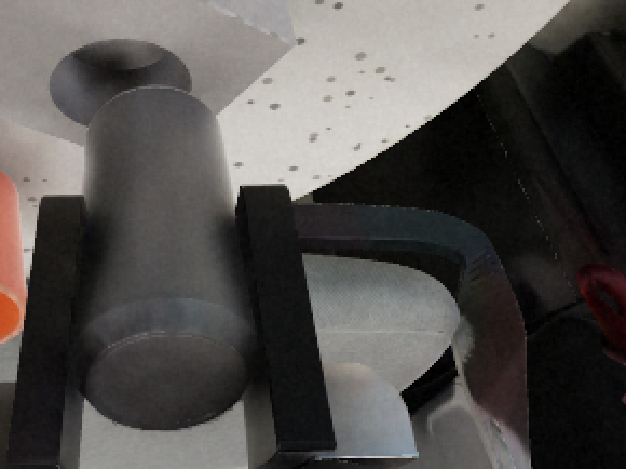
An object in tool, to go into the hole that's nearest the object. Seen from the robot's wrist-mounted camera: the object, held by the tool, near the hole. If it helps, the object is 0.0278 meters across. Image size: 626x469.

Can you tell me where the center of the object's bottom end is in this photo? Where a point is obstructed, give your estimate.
(153, 131)
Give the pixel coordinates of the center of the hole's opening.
(120, 88)
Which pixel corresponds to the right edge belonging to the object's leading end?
(213, 129)
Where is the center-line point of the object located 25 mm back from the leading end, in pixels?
(158, 222)
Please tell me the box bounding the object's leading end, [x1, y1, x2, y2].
[93, 81, 213, 176]
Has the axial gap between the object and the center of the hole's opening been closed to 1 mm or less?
No
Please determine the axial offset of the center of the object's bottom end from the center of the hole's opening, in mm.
10.2
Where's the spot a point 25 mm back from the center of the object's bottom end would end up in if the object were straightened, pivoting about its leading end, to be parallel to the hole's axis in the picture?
(159, 244)
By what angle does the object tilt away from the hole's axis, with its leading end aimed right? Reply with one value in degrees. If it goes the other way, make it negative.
0
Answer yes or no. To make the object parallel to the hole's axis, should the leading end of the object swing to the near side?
Yes
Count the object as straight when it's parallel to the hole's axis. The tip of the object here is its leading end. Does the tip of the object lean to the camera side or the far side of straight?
It leans to the far side, by 14°.
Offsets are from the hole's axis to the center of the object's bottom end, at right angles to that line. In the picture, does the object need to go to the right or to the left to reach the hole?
It needs to go to the left.
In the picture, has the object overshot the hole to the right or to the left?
It has overshot to the right.
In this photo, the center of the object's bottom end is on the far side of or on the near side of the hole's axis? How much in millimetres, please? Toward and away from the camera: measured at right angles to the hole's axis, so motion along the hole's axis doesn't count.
1.9 mm to the far side
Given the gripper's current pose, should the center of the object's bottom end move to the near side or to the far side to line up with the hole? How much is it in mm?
1.9 mm to the near side
